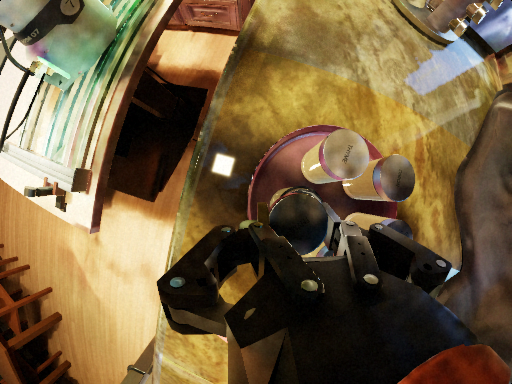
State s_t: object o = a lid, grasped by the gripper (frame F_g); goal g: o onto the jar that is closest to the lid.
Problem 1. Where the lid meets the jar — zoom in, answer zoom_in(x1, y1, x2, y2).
zoom_in(240, 180, 360, 300)
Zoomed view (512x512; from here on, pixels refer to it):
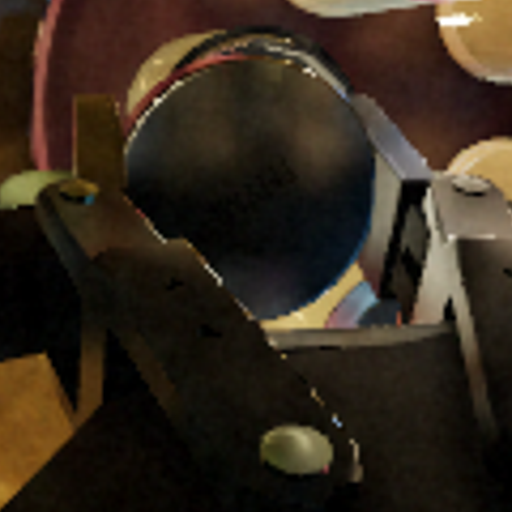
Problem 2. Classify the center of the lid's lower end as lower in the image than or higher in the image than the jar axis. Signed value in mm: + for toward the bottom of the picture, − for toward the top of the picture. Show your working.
Leading end at (235, 182), jar at (269, 139)
Gap along the axis ≈ 15.2 mm
Pushed straight on, it lands at (220, 171)
Its miss has a component of 31.2 px toward the bottom of the picture
Scale that way ≈ 5.33 px/mm
Offset = 31.2 / 5.33 = 5.9 mm
Answer: +5.9
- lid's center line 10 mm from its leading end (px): (246, 191)
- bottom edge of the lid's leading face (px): (231, 304)
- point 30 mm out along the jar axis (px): (310, 156)
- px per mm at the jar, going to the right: 5.2
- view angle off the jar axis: 13°
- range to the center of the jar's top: 17.7 cm
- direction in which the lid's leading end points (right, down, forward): [-0.01, -0.01, 1.00]
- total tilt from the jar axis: 1°
